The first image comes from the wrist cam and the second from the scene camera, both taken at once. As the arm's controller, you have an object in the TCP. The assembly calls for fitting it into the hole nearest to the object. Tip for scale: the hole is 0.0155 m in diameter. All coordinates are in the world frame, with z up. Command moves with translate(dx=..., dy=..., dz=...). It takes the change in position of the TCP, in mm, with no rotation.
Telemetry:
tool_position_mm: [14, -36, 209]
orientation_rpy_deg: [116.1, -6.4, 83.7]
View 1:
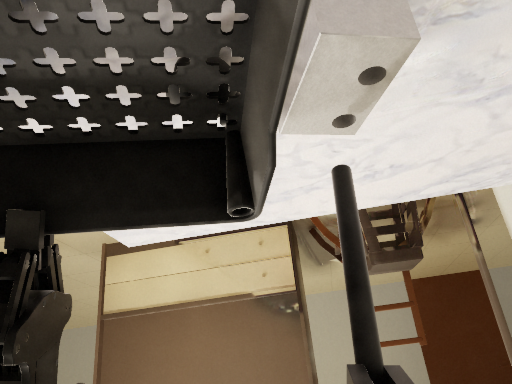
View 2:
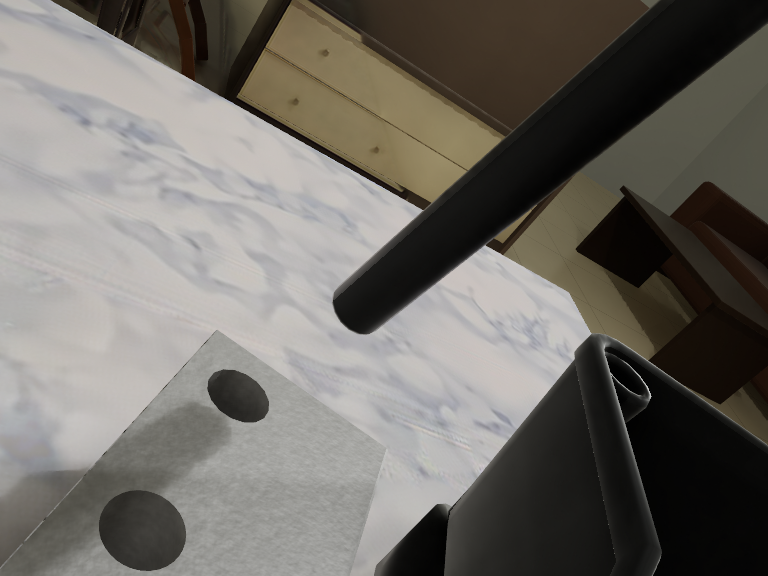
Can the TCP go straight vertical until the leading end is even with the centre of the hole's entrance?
translate(dx=0, dy=0, dz=-36)
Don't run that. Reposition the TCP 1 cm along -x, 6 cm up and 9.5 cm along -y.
translate(dx=-10, dy=-95, dz=60)
